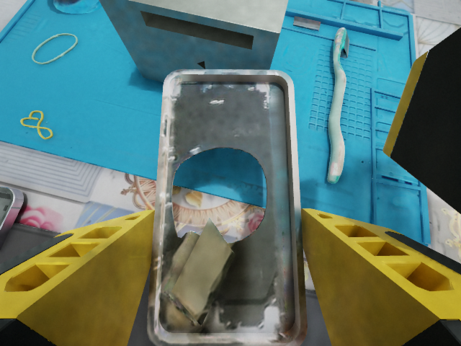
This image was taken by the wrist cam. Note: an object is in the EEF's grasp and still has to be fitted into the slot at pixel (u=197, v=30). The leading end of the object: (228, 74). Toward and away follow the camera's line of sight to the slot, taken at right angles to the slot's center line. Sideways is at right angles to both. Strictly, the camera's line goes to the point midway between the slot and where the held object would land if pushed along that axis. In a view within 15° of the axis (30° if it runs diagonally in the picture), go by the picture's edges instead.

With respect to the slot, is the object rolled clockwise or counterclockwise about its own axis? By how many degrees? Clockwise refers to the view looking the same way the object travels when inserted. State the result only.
0 degrees

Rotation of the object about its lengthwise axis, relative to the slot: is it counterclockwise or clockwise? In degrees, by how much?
0 degrees

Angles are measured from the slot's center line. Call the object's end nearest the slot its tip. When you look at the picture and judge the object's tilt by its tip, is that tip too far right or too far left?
The tip is too far left.

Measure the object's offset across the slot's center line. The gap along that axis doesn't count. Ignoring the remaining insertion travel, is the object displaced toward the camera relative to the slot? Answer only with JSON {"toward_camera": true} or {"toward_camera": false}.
{"toward_camera": true}

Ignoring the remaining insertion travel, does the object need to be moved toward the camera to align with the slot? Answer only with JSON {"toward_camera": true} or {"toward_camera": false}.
{"toward_camera": false}

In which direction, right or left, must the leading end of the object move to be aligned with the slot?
left

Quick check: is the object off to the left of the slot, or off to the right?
It's off to the right.

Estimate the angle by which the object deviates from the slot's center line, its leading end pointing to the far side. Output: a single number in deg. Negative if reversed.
-1

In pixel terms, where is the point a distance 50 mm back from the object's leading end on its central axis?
(228, 149)

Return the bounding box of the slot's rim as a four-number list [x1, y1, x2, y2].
[140, 10, 253, 49]

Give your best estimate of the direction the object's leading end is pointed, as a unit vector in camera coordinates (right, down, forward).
[0.00, -0.99, 0.15]

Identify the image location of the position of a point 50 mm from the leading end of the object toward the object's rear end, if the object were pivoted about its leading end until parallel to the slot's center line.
(205, 142)

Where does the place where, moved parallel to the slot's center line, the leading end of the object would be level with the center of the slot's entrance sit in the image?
(240, 38)
